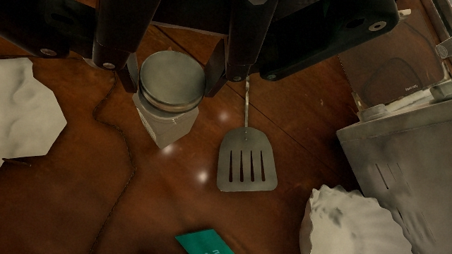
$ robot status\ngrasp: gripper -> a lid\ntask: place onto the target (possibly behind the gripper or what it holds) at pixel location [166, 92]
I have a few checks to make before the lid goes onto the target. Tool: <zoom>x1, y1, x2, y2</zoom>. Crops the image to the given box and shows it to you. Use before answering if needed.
<zoom>110, 20, 230, 140</zoom>
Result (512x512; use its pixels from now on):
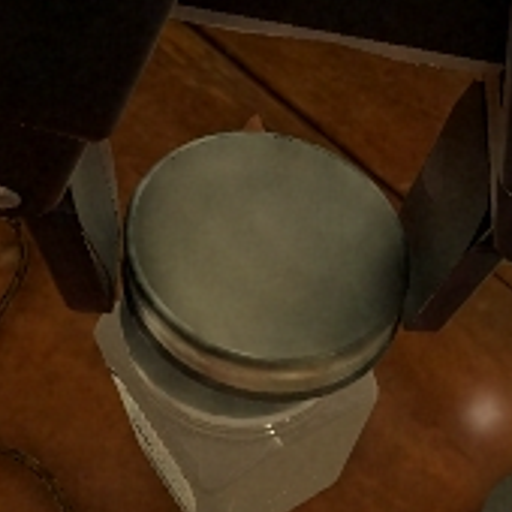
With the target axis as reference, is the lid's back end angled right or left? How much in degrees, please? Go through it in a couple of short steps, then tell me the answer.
Leading end at [269, 281]
10 mm back along its center line: [275, 245]
If it were straight, that would be at [271, 252]
The difference has a component of 3.8 px right
At about 6.76 px/mm, that's 3.8 / 6.76 = 0.6 mm
Its back end leans asin(0.6 / 10) = 3° that way, so its leading end points left
=> right, 3°
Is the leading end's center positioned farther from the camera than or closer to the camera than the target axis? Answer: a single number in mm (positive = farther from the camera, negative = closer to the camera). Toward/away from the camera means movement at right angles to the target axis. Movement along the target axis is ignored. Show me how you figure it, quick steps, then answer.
Leading end at [269, 281], target at [241, 309]
Gap along the axis ≈ 8.2 mm
Pushed straight on, it lands at [268, 302]
Its miss has a component of 9.1 px farther from the camera
Scale that way ≈ 5.35 px/mm
Offset = 9.1 / 5.35 = 1.7 mm
=> 1.7
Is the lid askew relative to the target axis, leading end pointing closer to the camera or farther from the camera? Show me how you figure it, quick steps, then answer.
If it were straight, the lid would be seen about 26° from end-on
It's seen about 34° from end-on
Its back end leans 34 - 26 = 8° farther from the camera, so its leading end points closer to the camera
=> closer
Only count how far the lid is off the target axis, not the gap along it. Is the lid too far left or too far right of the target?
right
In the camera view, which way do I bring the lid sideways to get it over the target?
To the left
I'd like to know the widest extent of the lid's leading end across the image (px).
284 px
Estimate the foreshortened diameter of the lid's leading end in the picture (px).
229 px
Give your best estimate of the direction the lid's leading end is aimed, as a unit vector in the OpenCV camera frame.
[-0.32, 0.37, 0.87]
